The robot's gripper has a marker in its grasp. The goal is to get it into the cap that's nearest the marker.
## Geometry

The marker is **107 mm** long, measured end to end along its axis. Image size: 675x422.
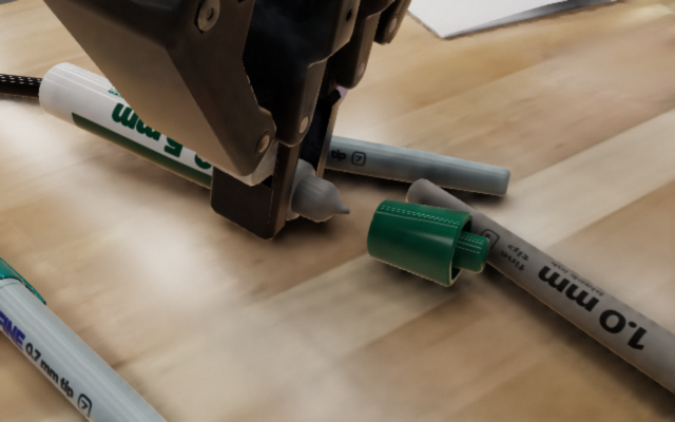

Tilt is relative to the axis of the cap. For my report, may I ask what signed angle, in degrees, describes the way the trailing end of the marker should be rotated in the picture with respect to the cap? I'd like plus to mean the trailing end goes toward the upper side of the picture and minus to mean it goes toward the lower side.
-7°
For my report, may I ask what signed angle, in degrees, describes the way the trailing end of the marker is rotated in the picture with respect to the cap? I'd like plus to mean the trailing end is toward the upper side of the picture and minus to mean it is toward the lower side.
+7°
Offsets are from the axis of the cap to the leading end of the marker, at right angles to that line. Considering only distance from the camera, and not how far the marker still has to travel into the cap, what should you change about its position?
Move it closer to the camera
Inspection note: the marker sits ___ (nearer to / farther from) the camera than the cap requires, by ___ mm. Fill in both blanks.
Farther from, 8 mm
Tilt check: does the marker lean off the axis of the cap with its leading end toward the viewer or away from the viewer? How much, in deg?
4 degrees away
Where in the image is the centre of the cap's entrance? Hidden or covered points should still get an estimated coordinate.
(379, 228)
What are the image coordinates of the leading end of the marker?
(350, 212)
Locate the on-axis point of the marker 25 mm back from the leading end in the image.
(273, 179)
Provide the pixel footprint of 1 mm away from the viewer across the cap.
1.2
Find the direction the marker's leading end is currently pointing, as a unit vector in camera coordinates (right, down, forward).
[0.87, 0.38, -0.31]
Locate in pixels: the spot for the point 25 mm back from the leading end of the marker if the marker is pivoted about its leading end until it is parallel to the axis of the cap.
(272, 190)
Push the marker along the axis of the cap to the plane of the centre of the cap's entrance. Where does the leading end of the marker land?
(389, 224)
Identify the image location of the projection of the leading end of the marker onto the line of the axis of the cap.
(338, 216)
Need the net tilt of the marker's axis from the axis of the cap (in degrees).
8
